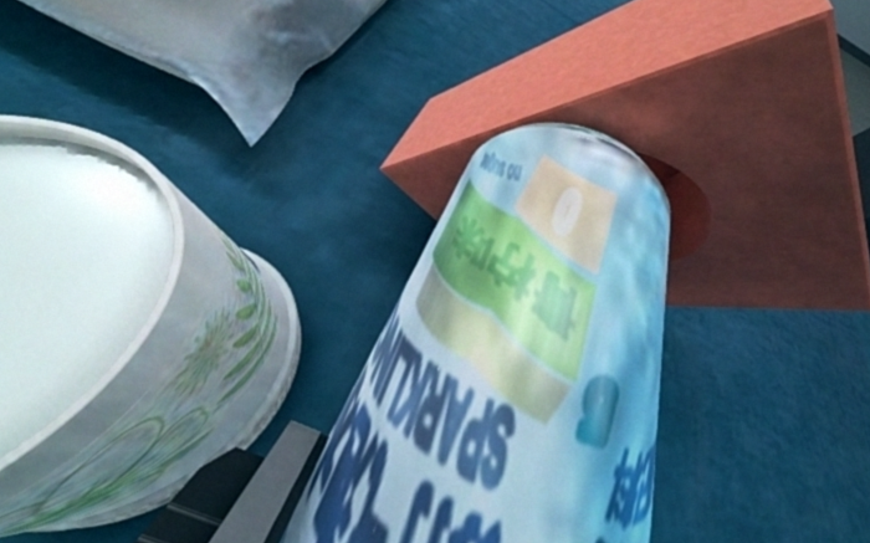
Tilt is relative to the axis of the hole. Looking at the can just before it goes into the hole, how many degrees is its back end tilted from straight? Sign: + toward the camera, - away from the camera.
-2°
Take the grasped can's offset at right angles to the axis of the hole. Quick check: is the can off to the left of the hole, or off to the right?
It's off to the left.
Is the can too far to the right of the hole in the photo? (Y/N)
N
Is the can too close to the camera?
Yes.
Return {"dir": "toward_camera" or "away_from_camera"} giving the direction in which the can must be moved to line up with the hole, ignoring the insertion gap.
{"dir": "away_from_camera"}
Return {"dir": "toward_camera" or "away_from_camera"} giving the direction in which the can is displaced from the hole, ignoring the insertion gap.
{"dir": "toward_camera"}
